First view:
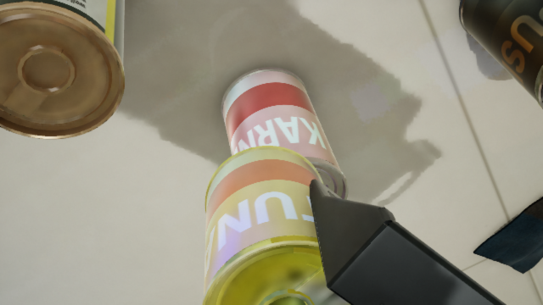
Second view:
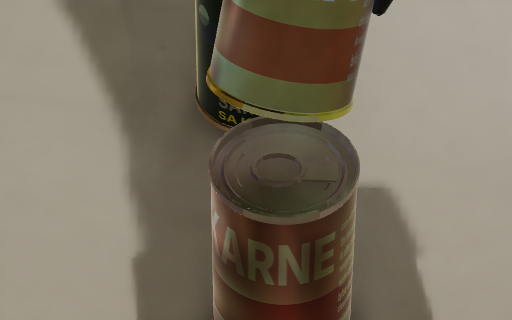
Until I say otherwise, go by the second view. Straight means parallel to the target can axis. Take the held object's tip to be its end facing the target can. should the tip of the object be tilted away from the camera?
yes
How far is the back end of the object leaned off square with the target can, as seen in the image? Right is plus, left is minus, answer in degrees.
9°
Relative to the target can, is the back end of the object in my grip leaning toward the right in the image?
Yes
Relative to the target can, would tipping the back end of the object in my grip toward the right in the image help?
No
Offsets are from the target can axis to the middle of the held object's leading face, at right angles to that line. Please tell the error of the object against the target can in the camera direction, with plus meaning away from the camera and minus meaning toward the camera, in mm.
+24.8 mm
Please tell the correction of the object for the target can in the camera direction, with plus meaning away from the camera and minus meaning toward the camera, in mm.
-24.8 mm
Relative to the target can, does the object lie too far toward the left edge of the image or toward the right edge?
It lies too far toward the left edge.
